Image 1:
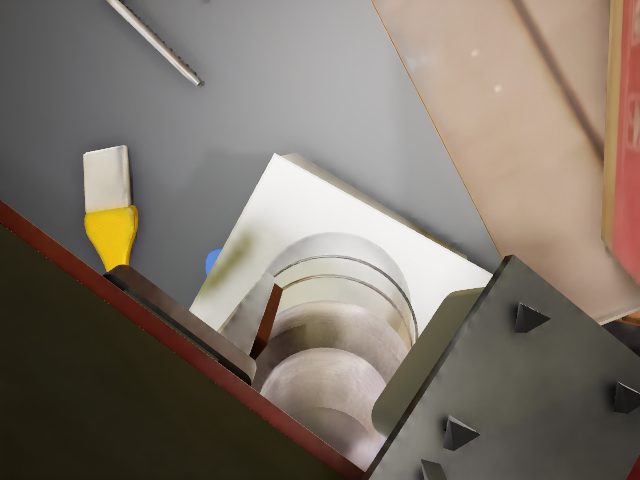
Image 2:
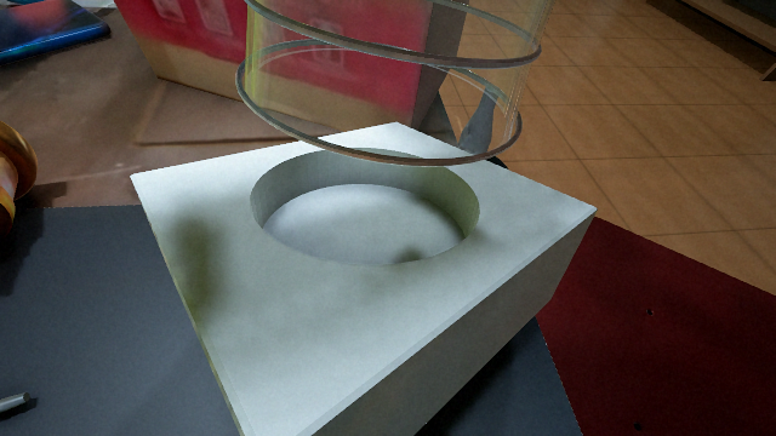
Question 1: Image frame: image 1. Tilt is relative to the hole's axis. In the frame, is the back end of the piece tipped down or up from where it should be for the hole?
down

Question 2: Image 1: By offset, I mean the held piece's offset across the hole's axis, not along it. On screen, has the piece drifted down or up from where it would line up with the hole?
Down

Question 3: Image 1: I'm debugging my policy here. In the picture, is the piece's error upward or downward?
Downward

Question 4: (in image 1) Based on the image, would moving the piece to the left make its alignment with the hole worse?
Yes

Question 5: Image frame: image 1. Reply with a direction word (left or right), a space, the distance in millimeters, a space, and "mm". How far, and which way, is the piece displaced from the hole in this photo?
left 2.6 mm

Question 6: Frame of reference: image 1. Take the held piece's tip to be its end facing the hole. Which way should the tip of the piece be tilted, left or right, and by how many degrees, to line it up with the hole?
Left, 6 degrees
